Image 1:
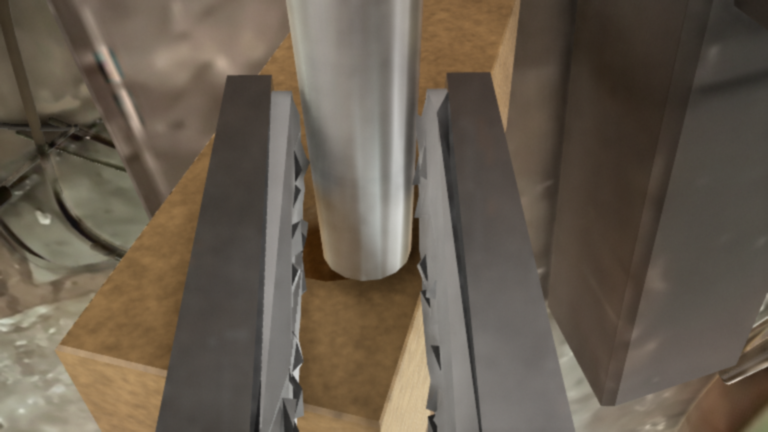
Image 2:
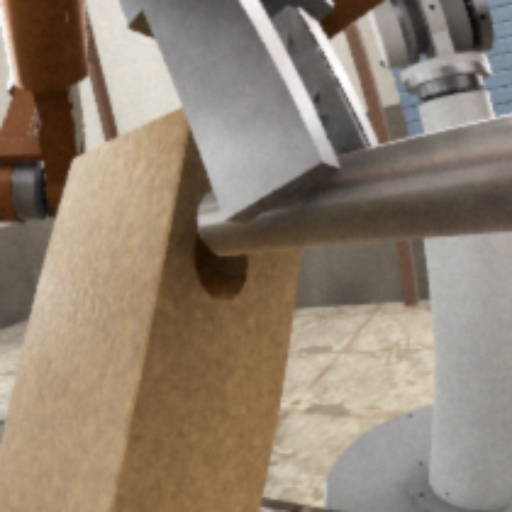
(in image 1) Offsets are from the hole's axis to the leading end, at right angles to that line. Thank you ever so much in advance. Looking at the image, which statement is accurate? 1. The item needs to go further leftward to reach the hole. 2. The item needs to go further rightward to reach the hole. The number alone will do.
1
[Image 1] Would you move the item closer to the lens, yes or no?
No
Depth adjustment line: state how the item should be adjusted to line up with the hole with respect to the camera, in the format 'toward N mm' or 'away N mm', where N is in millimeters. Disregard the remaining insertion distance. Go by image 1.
away 6 mm
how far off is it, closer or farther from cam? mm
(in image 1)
closer, 6 mm
